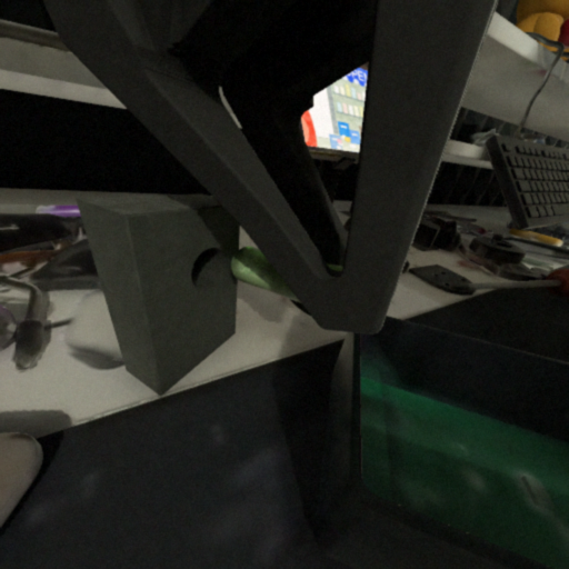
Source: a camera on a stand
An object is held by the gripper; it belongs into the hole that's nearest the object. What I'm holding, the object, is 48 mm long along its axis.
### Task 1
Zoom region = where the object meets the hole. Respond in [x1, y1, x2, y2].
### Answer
[150, 200, 320, 370]
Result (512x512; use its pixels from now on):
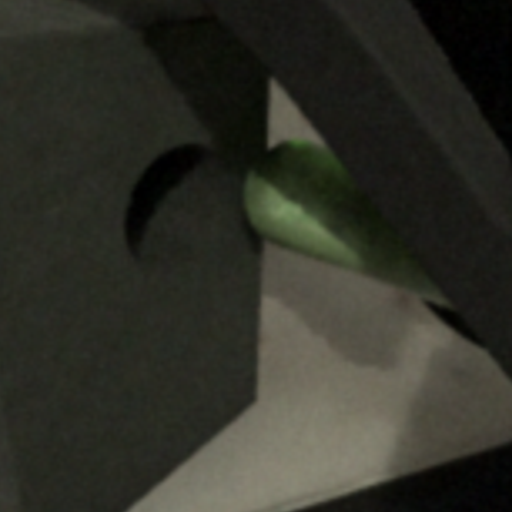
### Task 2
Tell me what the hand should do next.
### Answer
Swing the object's back end 17° to the far side, pivoting on its leading end. Move the object 6.5 mm toward the bottom of the picture and 9.4 mm to the near side. Then slide it straight in.
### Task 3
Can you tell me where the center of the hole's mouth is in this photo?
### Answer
(183, 208)
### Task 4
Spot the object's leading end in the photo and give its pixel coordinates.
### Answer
(278, 187)
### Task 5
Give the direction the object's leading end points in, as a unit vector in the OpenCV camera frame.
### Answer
[-0.75, -0.25, 0.61]
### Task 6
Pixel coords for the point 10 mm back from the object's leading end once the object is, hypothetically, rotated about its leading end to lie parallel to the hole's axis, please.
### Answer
(343, 211)
